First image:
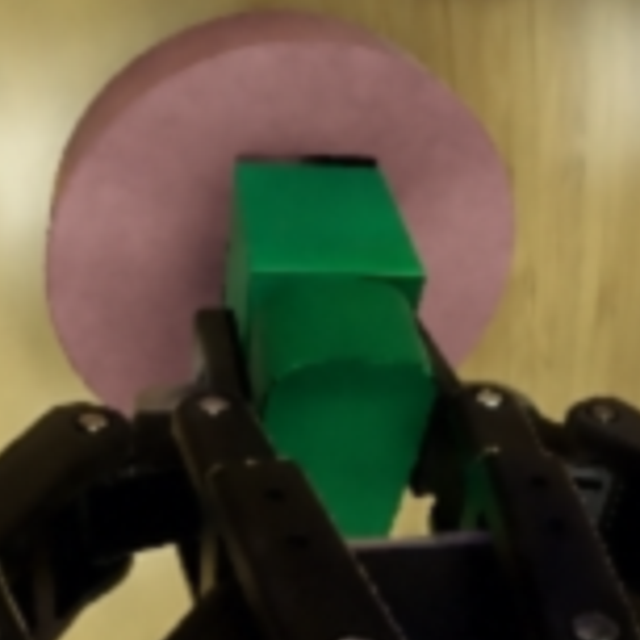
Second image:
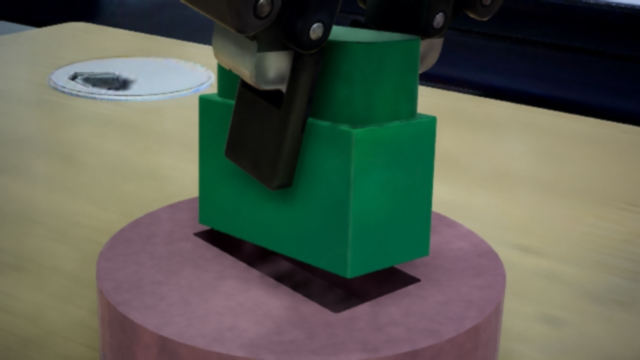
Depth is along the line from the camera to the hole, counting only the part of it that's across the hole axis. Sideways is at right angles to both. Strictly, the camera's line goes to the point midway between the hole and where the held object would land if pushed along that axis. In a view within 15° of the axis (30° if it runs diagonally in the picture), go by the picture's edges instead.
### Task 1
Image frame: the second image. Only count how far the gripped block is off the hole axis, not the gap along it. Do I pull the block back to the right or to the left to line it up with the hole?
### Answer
left

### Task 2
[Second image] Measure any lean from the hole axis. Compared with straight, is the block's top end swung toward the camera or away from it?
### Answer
The top end is swung away from the camera.

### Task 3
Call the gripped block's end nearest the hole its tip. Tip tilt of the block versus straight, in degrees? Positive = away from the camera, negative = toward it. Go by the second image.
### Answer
-6°

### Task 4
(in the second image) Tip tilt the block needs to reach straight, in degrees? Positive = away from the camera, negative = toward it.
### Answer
+6°
